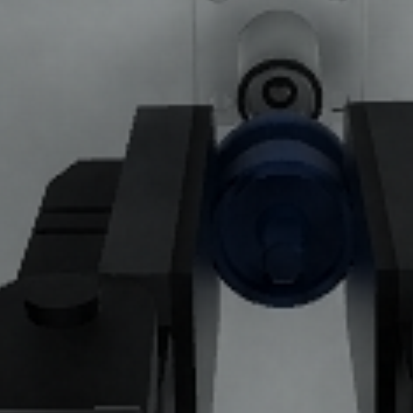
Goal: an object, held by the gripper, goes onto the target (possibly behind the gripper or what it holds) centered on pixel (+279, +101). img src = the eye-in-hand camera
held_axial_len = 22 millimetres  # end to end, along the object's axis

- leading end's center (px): (281, 185)
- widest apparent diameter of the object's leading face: 153 px
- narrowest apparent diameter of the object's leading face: 146 px
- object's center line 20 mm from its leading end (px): (282, 254)
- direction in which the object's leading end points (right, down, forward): [-0.02, -0.21, 0.98]
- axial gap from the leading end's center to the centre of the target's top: 7.9 mm
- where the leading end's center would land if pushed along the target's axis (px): (280, 152)
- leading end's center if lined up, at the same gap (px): (280, 132)
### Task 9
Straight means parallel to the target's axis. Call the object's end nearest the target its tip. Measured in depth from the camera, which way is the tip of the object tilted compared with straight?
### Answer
Away from the camera
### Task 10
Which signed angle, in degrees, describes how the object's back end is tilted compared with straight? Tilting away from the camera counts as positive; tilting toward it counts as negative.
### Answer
-8°
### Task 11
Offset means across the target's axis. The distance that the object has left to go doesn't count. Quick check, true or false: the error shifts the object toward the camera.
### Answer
False
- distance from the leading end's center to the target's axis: 5.3 mm
